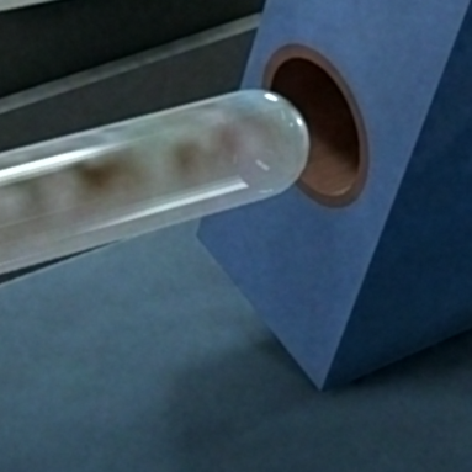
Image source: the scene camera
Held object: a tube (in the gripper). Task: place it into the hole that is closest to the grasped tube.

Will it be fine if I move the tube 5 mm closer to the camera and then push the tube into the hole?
No. That move goes the wrong way. Tilt the tube's rear end 4.5 degrees down in the image, pivoting on its leading end. Shift the tube 5 mm farther from the camera. Then guide it straight in.
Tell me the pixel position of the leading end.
[299, 132]
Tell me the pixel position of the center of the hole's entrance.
[313, 126]
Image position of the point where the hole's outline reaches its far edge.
[277, 140]
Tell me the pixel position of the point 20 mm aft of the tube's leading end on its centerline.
[177, 165]
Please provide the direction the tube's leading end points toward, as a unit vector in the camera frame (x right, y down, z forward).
[0.87, -0.22, 0.44]
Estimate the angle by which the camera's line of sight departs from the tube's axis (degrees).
58.7
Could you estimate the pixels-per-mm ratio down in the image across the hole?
7.0
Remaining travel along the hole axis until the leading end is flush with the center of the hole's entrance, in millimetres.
6 mm
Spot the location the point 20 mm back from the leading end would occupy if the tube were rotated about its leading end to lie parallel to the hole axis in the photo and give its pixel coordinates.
[183, 175]
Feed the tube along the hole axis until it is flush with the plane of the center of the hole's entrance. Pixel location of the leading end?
[333, 119]
